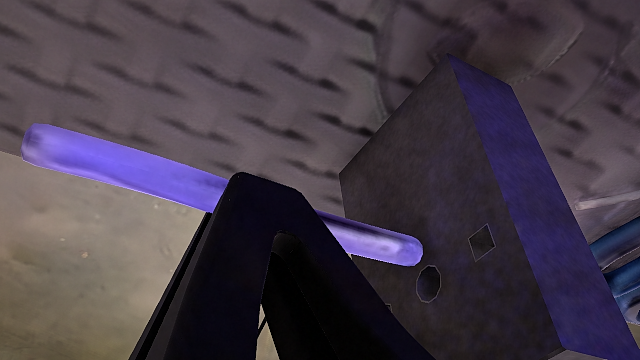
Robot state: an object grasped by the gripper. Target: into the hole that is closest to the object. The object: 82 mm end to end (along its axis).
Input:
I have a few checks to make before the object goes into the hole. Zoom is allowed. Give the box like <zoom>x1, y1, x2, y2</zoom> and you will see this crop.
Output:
<zoom>310, 160, 490, 340</zoom>
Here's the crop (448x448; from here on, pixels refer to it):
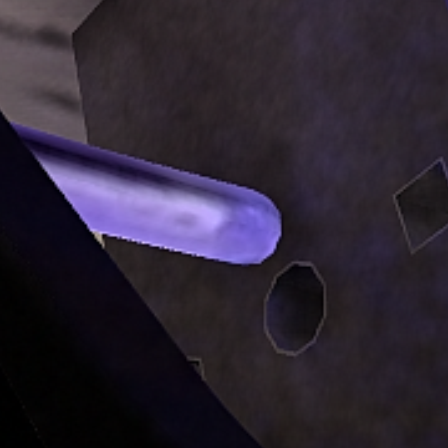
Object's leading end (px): (263, 232)
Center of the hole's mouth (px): (294, 307)
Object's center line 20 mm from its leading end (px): (88, 182)
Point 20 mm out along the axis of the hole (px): (117, 258)
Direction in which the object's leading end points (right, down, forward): [0.81, 0.27, 0.51]
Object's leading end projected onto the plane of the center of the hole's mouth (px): (314, 248)
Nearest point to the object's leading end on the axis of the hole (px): (242, 293)

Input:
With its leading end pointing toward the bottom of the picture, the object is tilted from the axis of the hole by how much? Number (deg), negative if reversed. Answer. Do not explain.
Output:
-0.9

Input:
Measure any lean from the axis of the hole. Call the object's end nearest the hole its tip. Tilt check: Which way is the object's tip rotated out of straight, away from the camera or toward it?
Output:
The tip is rotated 4.4° away from the camera.

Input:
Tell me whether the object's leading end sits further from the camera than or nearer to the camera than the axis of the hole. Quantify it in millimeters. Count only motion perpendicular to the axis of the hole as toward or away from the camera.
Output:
Nearer, 0.6 mm
